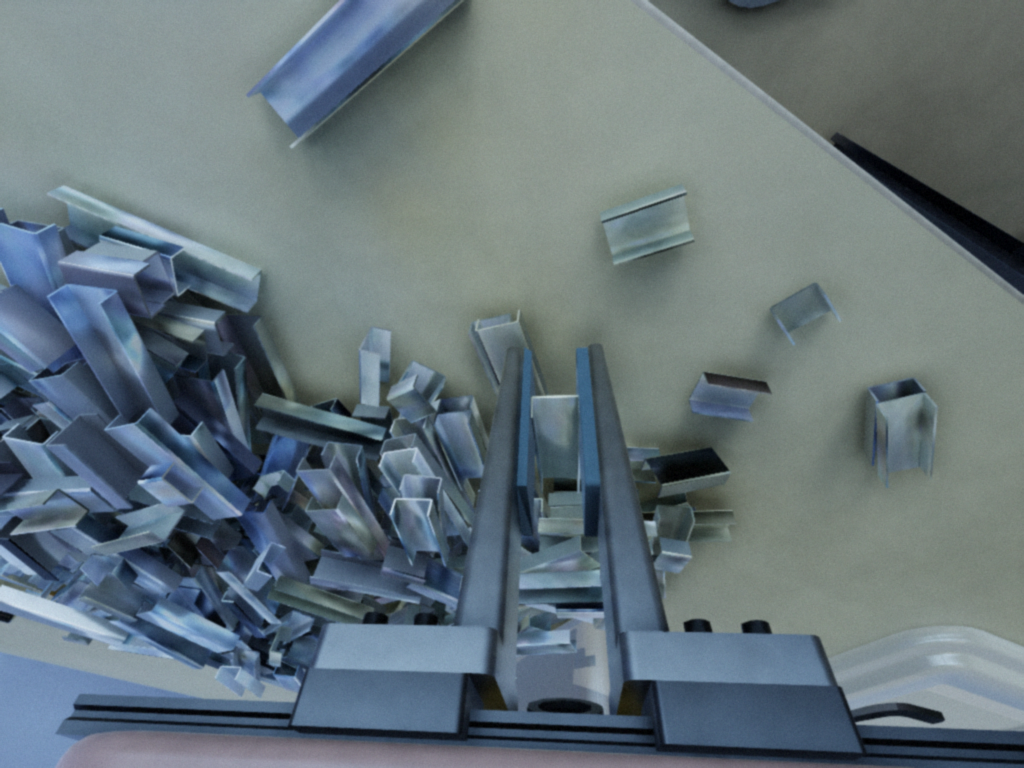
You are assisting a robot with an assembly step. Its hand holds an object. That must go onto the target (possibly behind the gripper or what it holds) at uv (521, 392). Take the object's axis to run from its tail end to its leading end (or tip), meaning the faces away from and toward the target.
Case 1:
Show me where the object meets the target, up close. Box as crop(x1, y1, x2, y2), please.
crop(380, 290, 710, 620)
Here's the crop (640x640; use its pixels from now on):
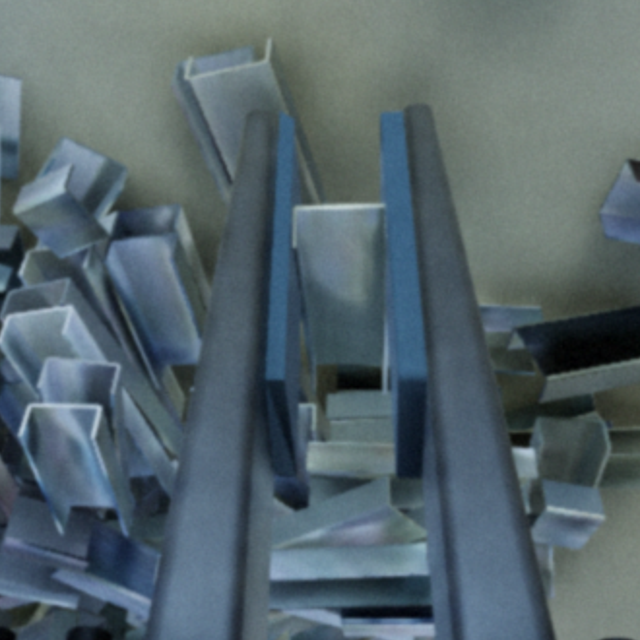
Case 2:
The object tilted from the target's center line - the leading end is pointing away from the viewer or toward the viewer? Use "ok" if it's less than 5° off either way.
toward
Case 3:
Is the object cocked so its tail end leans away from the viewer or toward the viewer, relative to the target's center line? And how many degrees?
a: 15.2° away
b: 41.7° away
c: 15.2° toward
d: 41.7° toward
a
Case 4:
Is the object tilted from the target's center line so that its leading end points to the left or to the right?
left
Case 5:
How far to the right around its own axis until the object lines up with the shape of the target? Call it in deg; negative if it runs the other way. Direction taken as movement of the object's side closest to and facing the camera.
-12.3
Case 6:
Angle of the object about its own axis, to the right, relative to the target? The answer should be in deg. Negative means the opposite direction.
12.3
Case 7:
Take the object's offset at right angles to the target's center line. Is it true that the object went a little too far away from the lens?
Yes
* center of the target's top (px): (275, 198)
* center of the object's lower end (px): (344, 294)
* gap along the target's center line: 0.011 m
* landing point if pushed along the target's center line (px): (345, 243)
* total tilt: 15.5°
